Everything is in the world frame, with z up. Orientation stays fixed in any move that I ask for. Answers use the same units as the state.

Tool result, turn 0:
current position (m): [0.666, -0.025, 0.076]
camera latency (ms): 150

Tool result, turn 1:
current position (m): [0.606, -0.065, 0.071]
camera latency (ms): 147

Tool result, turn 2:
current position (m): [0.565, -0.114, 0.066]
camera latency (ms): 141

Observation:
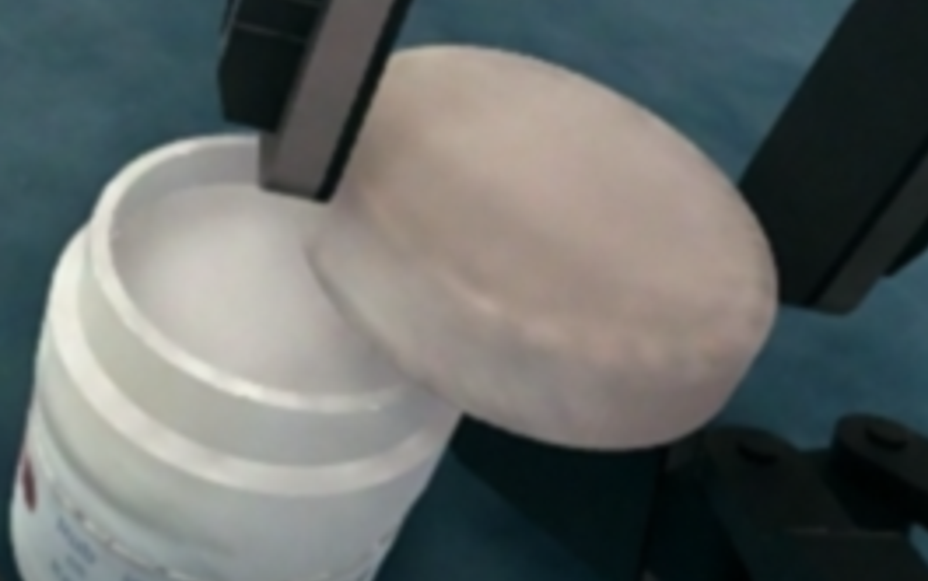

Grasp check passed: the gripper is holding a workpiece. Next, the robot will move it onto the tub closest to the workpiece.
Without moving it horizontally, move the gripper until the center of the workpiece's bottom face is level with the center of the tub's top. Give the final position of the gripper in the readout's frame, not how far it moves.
[0.565, -0.114, 0.061]
